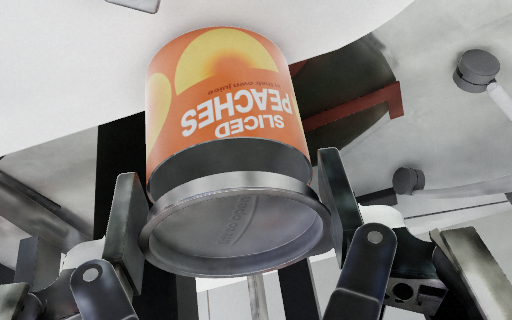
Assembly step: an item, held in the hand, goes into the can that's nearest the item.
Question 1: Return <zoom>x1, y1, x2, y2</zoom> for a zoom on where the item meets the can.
<zoom>80, 0, 380, 300</zoom>
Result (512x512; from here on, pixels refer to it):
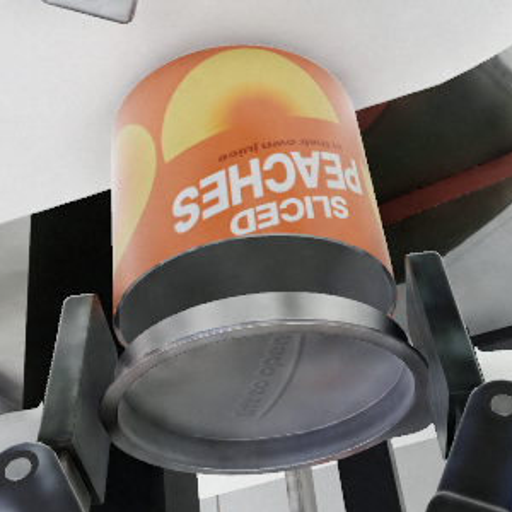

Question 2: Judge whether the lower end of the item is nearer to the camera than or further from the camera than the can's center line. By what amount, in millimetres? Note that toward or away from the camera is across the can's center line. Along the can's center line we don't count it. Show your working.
Leading end at (264, 375), can at (257, 316)
Gap along the axis ≈ 19.6 mm
Pushed straight in, it lands at (255, 294)
Its miss has a component of 21.4 px nearer to the camera
Scale that way ≈ 2.38 px/mm
Offset = 21.4 / 2.38 = 9.0 mm
Answer: 9.0 mm nearer

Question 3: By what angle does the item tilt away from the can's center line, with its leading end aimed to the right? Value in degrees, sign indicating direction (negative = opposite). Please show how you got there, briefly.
Leading end at (264, 375)
10 mm back along its center line: (269, 419)
If it were straight, that would be at (270, 420)
The difference has a component of 0.7 px to the left
At about 5.08 px/mm, that's 0.7 / 5.08 = 0.1 mm
Its tail end leans asin(0.1 / 10) = 1° that way, so its leading end points to the right
Answer: +1

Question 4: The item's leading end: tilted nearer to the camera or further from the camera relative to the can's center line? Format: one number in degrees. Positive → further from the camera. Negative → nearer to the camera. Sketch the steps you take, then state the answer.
If it were straight, the item would be seen about 63° from end-on
It's seen about 62° from end-on
Its tail end leans 63 - 62 = 1° nearer to the camera, so its leading end points further from the camera
Answer: +1

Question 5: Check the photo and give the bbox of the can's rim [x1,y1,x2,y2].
[119, 233, 389, 379]

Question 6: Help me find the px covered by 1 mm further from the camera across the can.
2.3

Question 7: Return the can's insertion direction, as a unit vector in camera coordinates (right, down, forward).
[-0.13, -0.82, 0.55]

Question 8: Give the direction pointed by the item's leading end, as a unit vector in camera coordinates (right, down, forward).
[-0.12, -0.81, 0.57]
